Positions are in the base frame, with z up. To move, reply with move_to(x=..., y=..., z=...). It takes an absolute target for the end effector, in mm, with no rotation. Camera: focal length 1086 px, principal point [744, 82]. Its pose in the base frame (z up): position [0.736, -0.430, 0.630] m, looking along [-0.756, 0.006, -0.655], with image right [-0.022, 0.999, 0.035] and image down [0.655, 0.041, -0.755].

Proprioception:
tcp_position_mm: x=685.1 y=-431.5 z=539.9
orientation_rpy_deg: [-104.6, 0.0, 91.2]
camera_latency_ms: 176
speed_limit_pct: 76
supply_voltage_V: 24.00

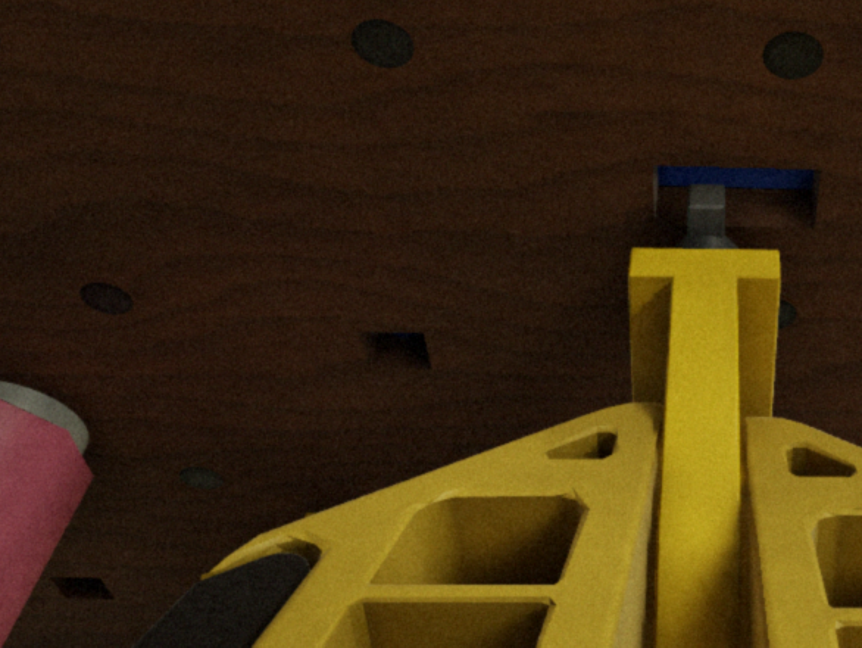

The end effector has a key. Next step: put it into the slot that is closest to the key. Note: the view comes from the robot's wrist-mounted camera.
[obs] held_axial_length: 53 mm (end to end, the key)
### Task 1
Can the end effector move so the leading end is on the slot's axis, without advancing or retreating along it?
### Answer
move_to(x=684.9, y=-428.3, z=545.2)

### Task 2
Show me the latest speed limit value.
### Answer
76%

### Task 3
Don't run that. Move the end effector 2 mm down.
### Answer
move_to(x=685.1, y=-431.5, z=537.9)
